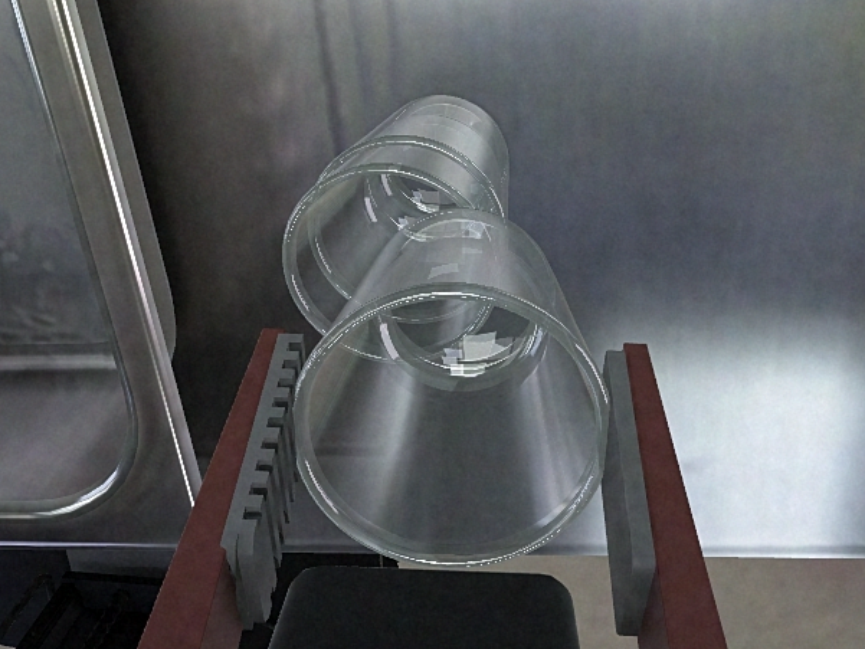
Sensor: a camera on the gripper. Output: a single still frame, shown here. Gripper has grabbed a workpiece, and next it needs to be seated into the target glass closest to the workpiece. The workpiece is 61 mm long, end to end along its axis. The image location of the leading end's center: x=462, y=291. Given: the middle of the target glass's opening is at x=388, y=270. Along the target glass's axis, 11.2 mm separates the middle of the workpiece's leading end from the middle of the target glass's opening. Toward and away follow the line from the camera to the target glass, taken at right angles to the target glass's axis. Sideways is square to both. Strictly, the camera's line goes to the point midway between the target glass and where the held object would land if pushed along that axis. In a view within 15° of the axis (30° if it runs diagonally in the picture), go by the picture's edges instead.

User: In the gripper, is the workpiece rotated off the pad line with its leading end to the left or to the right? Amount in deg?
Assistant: right, 1°

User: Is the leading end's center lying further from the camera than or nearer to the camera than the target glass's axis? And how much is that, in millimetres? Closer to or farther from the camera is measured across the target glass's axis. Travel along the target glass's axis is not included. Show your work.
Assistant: Leading end at x=462, y=291, target glass at x=388, y=270
Gap along the axis ≈ 11.2 mm
Pushed straight in, it lands at x=469, y=269
Its miss has a component of 31.4 px nearer to the camera
Scale that way ≈ 3.78 px/mm
Offset = 31.4 / 3.78 = 8.3 mm
Answer: nearer, 8.3 mm

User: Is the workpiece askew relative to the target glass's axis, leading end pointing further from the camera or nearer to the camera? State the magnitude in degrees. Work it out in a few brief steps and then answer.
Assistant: Leading end at x=462, y=291
50 mm back along its center line: x=452, y=407
If it were straight, that would be at x=419, y=426
The difference has a component of 28.5 px nearer to the camera
At about 4.78 px/mm, that's 28.5 / 4.78 = 6.0 mm
Its rear end leans asin(6.0 / 50) = 7° that way, so its leading end points further from the camera
Answer: further, 7°

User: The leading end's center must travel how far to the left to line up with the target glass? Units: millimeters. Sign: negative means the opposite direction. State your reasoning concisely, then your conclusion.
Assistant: Leading end at x=462, y=291, target glass at x=388, y=270
Gap along the axis ≈ 11.2 mm
Pushed straight in, it lands at x=469, y=269
Its miss has a component of 74.6 px to the right
Scale that way ≈ 4.31 px/mm
Offset = 74.6 / 4.31 = 17.3 mm
Answer: 17.3

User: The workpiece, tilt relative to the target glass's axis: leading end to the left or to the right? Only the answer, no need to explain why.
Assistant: left
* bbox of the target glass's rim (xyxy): [289, 175, 490, 358]
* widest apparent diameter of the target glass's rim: 204 px
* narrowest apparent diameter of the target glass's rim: 177 px
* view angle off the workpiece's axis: 23°
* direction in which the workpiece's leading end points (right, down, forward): [0.01, -0.34, 0.94]
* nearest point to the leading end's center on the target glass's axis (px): x=377, y=292
